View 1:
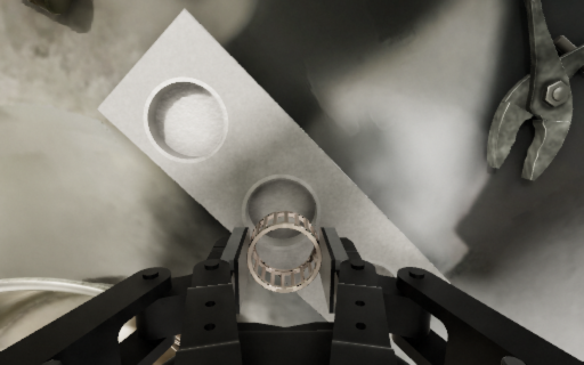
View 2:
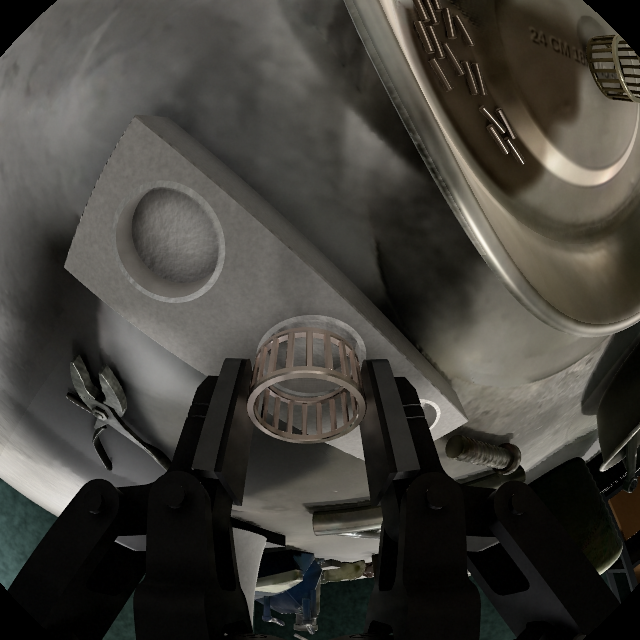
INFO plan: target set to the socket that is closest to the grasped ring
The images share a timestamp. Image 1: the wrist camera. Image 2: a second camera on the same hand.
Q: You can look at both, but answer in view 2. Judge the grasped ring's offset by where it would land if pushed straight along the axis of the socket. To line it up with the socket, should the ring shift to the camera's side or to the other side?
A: the other side
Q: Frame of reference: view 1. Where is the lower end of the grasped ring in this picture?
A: (284, 242)
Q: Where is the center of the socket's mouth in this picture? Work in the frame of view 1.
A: (281, 213)
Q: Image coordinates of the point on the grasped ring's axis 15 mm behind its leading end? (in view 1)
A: (284, 256)
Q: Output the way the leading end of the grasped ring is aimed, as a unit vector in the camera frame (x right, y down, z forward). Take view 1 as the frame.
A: [-0.02, -0.22, 0.98]
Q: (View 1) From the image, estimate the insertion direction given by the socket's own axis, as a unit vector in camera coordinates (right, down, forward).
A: [-0.01, -0.22, 0.98]
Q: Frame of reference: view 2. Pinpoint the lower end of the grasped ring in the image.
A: (306, 368)
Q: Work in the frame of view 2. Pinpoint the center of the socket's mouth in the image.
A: (311, 360)
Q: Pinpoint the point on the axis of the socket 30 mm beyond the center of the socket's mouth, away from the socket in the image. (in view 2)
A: (313, 426)
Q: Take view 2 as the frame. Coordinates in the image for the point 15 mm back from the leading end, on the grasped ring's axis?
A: (306, 405)
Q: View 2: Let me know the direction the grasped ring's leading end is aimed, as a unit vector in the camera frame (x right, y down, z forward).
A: [-0.03, -0.57, 0.82]
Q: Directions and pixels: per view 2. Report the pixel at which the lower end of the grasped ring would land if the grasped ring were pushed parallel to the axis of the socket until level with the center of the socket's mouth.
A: (306, 339)
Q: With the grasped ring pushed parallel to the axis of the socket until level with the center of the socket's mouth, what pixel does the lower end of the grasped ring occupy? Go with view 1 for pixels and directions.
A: (284, 231)
